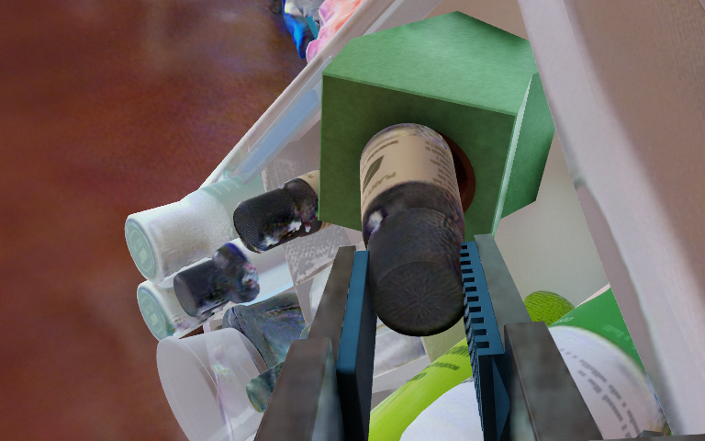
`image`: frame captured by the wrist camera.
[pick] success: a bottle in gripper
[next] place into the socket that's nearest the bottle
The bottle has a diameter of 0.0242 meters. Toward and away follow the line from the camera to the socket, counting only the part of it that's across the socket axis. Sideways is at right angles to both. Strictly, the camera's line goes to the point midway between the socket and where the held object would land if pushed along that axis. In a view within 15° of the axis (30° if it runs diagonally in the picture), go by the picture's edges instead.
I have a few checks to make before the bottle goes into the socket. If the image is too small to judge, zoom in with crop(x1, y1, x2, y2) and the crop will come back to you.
crop(200, 0, 590, 390)
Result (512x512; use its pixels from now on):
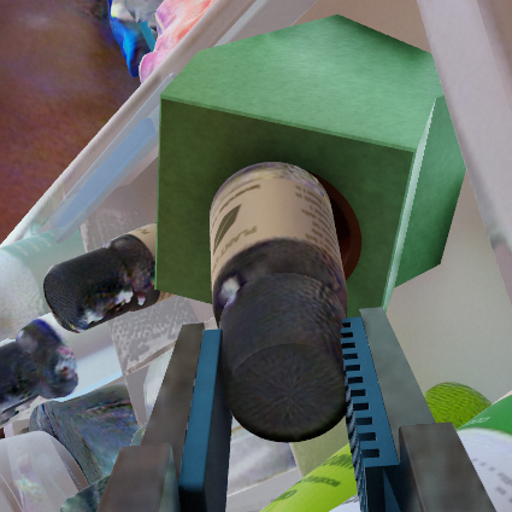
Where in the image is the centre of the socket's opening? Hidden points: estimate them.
(283, 233)
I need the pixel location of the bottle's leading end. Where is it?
(270, 214)
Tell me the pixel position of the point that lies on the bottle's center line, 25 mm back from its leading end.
(277, 279)
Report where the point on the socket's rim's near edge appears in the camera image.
(311, 182)
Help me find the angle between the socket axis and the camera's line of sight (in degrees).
36
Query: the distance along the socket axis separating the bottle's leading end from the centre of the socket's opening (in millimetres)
6.4
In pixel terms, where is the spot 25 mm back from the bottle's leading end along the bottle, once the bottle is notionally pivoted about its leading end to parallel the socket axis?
(231, 284)
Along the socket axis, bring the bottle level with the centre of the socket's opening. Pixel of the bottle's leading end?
(279, 198)
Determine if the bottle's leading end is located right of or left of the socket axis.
left
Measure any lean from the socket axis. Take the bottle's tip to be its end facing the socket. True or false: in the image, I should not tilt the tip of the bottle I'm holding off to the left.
True
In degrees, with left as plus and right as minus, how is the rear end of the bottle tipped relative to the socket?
-16°
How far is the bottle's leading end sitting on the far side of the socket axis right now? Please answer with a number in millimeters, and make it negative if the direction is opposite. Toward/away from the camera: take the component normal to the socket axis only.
-7.3
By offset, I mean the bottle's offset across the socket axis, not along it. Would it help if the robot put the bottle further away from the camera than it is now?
Yes
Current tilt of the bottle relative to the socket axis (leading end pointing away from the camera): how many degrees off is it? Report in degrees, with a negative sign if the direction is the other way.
12
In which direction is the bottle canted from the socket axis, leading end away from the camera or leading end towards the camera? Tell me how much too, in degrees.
12° away
